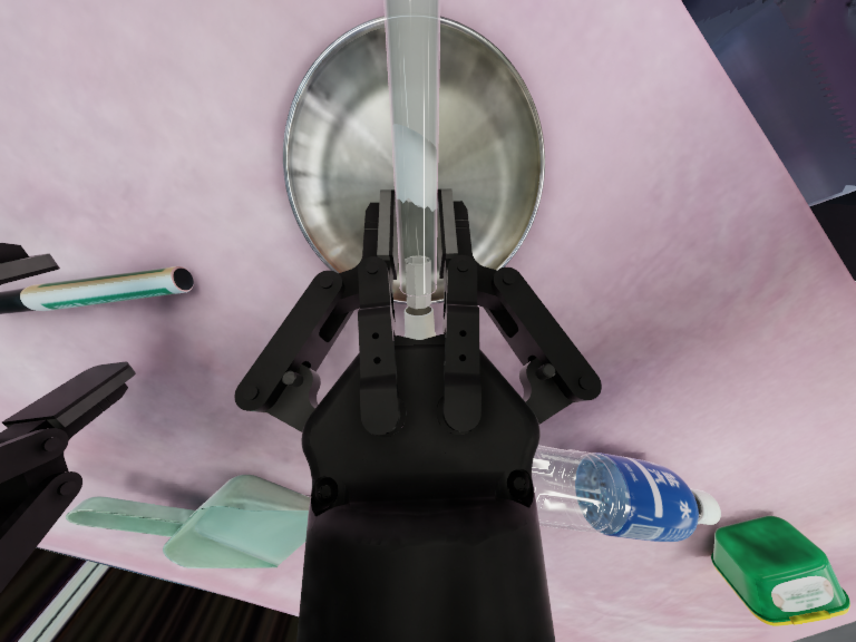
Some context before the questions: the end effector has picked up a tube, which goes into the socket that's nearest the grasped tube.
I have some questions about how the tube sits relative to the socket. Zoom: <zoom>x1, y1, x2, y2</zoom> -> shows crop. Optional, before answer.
<zoom>340, 230, 460, 350</zoom>
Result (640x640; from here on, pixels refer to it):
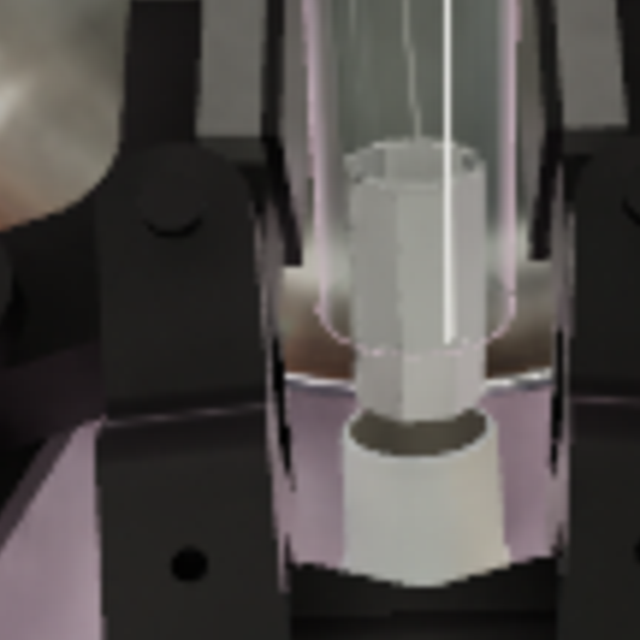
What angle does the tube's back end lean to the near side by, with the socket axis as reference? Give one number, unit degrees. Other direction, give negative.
5
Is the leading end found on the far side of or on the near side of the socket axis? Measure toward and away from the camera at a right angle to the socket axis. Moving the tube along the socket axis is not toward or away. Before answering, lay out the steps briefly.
Leading end at [418, 389], socket at [418, 426]
Gap along the axis ≈ 7.7 mm
Pushed straight in, it lands at [422, 452]
Its miss has a component of 25.8 px to the near side
Scale that way ≈ 3.81 px/mm
Offset = 25.8 / 3.81 = 6.8 mm
So: near side
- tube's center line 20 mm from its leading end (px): [414, 219]
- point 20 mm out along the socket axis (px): [410, 262]
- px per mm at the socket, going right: 8.6
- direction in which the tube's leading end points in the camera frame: [0.00, 0.84, 0.54]
